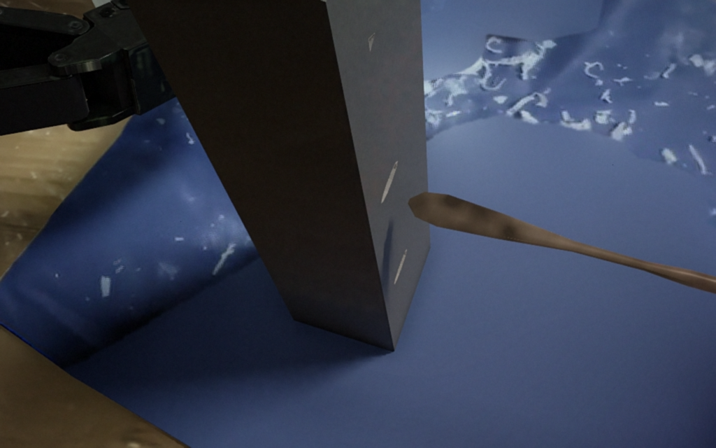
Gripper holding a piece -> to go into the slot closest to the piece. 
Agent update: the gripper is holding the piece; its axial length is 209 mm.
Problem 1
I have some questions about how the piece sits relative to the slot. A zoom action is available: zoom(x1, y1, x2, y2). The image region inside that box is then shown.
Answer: zoom(330, 90, 540, 300)
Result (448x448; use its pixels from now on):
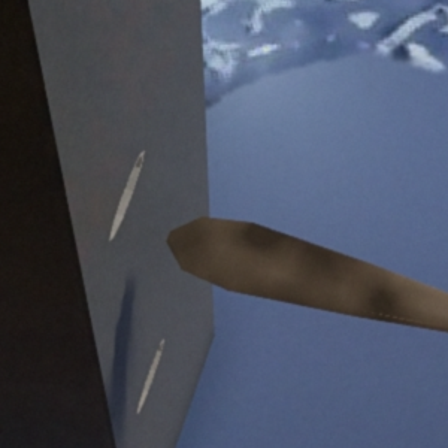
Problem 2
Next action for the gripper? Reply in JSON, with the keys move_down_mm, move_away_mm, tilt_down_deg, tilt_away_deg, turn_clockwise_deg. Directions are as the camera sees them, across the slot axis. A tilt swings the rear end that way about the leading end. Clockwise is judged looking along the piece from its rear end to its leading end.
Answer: {"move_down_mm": -3.5, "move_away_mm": -7.1, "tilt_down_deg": 0, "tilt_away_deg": 1, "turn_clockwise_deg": 0}
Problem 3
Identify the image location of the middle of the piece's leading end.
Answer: (168, 236)
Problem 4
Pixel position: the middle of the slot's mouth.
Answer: (127, 195)
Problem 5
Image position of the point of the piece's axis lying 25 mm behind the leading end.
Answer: (372, 291)
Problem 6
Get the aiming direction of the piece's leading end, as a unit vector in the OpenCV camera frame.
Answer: [-0.93, -0.26, 0.25]
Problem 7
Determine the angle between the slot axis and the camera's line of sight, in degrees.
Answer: 77.7°
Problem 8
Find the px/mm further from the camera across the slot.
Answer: 1.8
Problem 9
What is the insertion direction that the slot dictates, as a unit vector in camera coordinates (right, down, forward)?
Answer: [-0.94, -0.26, 0.24]
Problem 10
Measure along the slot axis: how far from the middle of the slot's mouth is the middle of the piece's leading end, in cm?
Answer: 0.46 cm
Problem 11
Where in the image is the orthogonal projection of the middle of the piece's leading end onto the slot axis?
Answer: (165, 205)
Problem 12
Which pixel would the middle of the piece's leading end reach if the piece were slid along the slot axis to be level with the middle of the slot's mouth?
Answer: (131, 226)
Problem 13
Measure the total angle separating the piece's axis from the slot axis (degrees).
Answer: 0.6°
